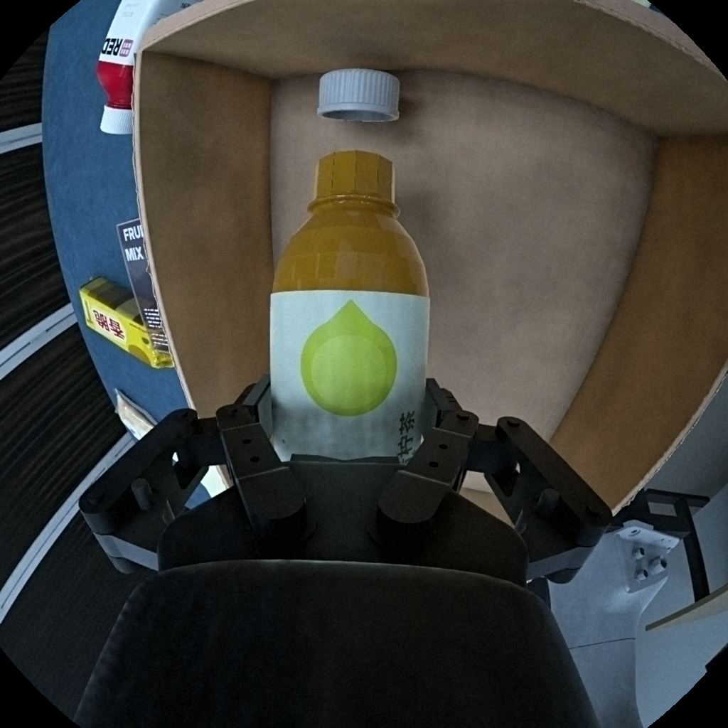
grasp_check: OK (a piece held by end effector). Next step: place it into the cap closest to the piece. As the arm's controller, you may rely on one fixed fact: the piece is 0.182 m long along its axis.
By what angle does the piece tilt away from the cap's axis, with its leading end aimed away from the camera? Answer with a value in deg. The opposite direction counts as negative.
27

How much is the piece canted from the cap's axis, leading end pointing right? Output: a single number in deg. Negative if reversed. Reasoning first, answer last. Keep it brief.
Leading end at [355, 168]
50 mm back along its center line: [351, 274]
If it were straight, that would be at [351, 269]
The difference has a component of 0.5 px right
At about 2.17 px/mm, that's 0.5 / 2.17 = 0.2 mm
Its back end leans asin(0.2 / 50) = 0° that way
Final answer: 0

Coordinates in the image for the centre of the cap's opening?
[357, 116]

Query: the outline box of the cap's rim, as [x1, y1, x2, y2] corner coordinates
[321, 110, 394, 120]

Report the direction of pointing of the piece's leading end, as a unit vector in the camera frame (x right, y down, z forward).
[0.03, -0.99, -0.15]

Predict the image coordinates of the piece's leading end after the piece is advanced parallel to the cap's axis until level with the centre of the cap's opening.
[358, 108]
